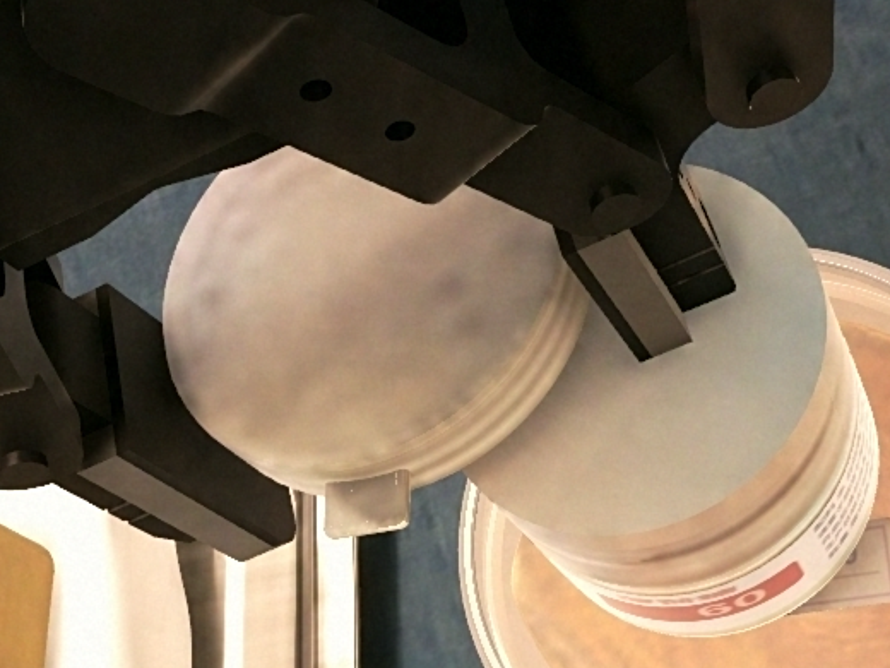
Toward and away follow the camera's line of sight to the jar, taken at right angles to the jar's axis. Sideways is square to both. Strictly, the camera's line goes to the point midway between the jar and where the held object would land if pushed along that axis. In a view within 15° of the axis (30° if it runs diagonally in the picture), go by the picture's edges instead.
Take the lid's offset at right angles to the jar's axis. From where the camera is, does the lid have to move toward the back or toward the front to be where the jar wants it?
front
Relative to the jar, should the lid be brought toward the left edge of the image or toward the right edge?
It should be brought toward the right edge.
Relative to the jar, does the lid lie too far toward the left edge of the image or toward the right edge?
It lies too far toward the left edge.
